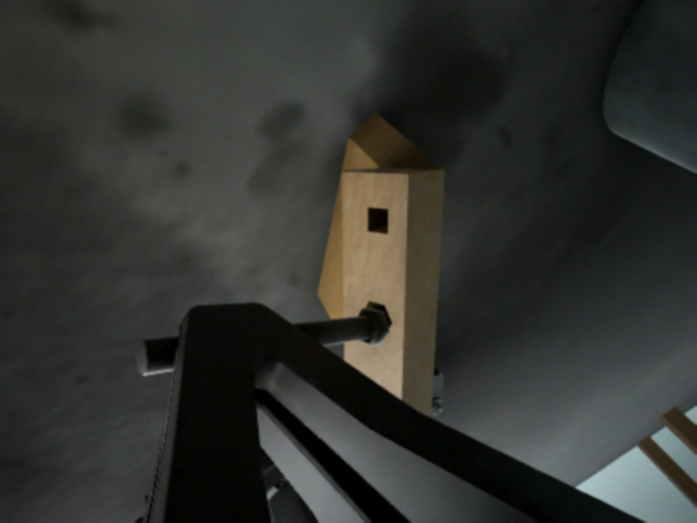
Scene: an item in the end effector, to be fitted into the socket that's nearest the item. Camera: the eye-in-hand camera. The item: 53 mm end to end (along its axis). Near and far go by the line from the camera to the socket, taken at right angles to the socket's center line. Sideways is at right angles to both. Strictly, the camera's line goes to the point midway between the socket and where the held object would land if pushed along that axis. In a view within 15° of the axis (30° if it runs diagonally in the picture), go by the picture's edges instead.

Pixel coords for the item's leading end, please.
[377, 325]

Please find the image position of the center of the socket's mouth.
[376, 318]

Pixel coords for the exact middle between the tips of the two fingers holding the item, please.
[216, 331]

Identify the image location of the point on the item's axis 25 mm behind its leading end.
[292, 337]

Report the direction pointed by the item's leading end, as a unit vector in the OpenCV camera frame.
[0.74, 0.02, 0.68]

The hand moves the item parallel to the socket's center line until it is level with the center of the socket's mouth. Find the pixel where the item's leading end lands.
[402, 311]

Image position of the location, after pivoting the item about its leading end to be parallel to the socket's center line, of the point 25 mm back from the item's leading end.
[303, 367]

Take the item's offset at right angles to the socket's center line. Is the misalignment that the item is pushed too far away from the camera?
No

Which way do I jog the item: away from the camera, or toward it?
away
